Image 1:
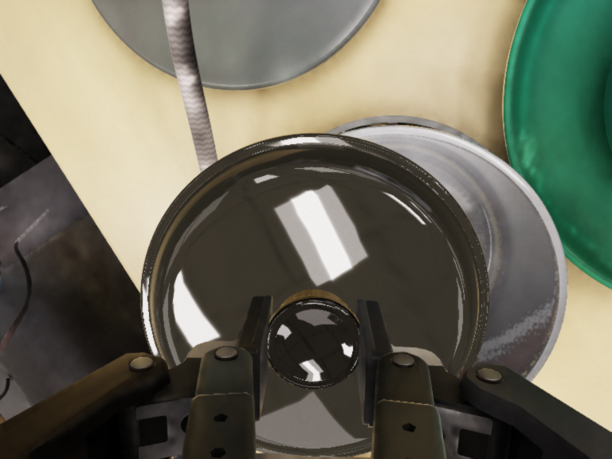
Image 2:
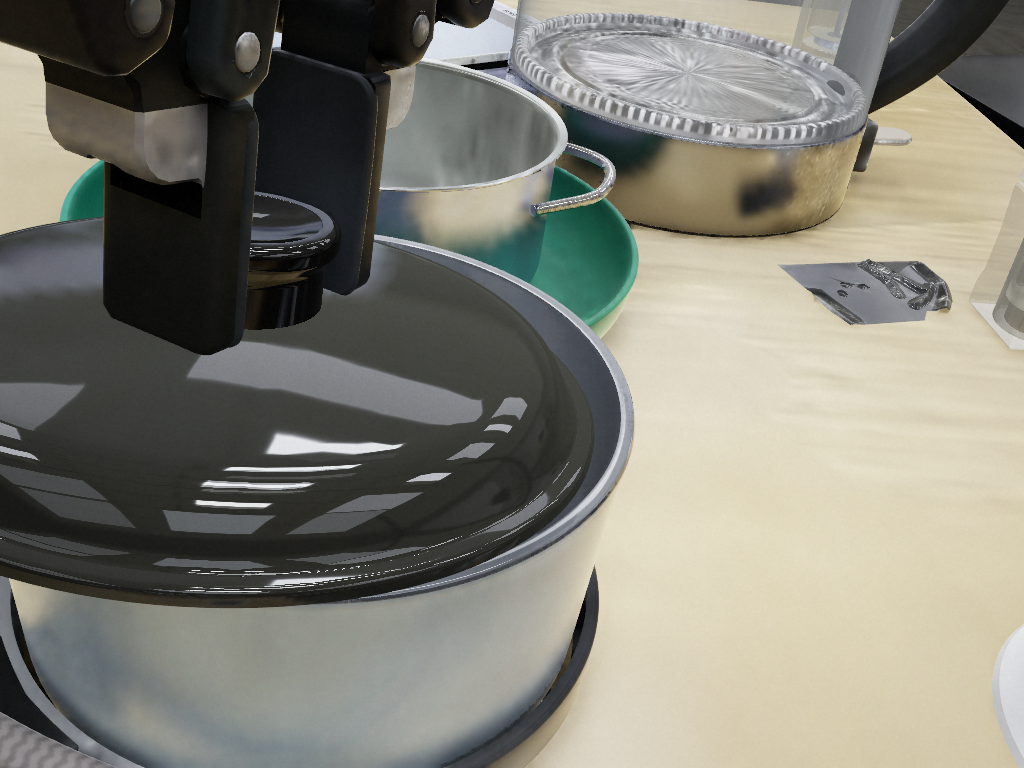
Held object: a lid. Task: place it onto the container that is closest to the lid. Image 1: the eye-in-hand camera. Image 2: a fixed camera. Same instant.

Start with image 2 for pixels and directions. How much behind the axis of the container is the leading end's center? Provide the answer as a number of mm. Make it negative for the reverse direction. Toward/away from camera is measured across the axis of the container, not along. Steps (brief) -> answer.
Image 2: leading end at (236, 378), container at (319, 369)
Image 1: leading end at (314, 308), container at (388, 296)
Let g be the gap along the axis, d the offset away from image 2's camera, and s the offset to the right in image 2
s ≈ -14.5 mm
In image 2 it looks -2.0 mm out along the axis: 0.84 g + 0.55 d + 0.02 s = -2.0
In image 1 it looks -26.0 mm across the axis (right is positive): 0.84 d + 0.54 s = -26.0
Solving: g = 12.1 mm, d = -21.6 mm
=> -21.6
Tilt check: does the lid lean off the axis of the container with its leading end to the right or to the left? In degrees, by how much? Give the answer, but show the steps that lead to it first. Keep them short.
Leading end at (236, 378)
10 mm back along its center line: (239, 324)
If it were straight, that would be at (235, 327)
The difference has a component of 4.0 px to the right
At about 6.31 px/mm, that's 4.0 / 6.31 = 0.6 mm
Its rear end leans asin(0.6 / 10) = 3° that way, so its leading end points to the left
=> left, 3°
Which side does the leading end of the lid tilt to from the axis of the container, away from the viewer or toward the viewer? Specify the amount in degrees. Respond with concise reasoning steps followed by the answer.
If it were straight, the lid would be seen about 56° from end-on
It's seen about 63° from end-on
Its rear end leans 63 - 56 = 7° away from the viewer, so its leading end points toward the viewer
=> toward, 7°
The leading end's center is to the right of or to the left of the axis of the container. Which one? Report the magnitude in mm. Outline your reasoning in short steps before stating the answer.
Leading end at (236, 378), container at (319, 369)
Gap along the axis ≈ 12.1 mm
Pushed straight on, it lands at (236, 436)
Its miss has a component of 81.1 px to the left
Scale that way ≈ 5.58 px/mm
Offset = 81.1 / 5.58 = 14.5 mm
=> left, 14.5 mm
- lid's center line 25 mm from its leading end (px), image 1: (314, 340)
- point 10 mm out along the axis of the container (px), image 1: (388, 307)
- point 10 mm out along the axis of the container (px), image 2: (320, 325)
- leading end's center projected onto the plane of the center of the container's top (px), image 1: (318, 295)
